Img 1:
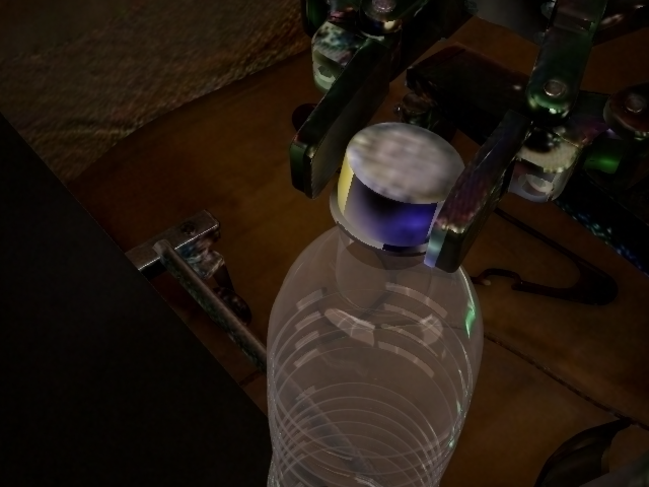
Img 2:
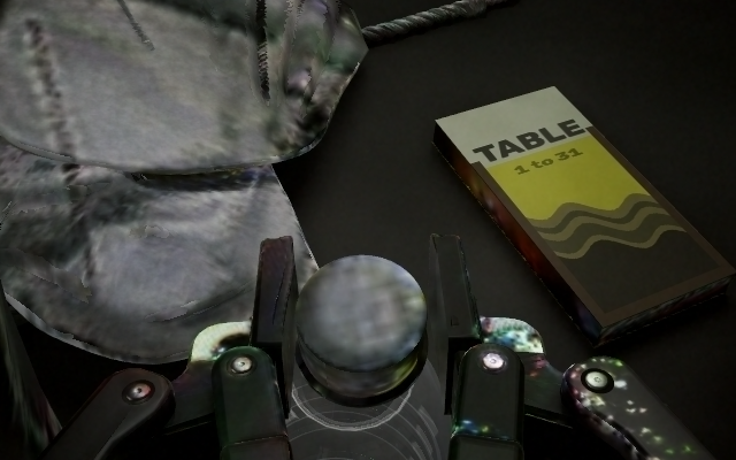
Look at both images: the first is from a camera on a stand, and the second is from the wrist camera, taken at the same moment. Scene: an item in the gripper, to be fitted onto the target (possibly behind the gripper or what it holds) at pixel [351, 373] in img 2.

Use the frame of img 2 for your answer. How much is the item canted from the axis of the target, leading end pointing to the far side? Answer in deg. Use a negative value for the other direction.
10
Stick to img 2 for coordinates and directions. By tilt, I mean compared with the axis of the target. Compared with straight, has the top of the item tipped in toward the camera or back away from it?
It has tipped 10 degrees in toward the camera.
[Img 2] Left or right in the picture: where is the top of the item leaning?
Left
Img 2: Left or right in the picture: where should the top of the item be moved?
Right
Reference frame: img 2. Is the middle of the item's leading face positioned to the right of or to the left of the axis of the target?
right
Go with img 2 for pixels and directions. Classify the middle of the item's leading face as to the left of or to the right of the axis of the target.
right
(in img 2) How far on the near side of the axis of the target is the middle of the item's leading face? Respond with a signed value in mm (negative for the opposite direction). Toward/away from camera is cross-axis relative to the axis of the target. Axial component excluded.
3.4
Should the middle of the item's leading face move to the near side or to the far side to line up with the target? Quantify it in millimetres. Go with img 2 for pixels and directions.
3.4 mm to the far side
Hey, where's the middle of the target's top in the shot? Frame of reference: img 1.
[383, 267]
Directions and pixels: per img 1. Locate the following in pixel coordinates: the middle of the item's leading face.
[391, 212]
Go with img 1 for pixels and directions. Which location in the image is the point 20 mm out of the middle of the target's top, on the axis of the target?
[390, 219]
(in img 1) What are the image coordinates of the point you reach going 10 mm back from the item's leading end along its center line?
[400, 183]
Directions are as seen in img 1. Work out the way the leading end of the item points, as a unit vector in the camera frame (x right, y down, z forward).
[-0.18, 0.69, 0.70]
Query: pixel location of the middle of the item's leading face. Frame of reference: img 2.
[361, 345]
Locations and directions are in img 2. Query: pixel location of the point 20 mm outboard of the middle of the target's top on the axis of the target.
[354, 328]
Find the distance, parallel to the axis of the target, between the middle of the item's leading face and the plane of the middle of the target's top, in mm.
18.0 mm
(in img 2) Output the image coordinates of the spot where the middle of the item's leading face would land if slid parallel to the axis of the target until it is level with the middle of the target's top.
[357, 385]
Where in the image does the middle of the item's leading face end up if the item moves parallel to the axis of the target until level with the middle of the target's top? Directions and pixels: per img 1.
[384, 255]
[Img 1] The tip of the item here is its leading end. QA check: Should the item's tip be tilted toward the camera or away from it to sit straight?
The tip should be tilted 7° away from the camera.
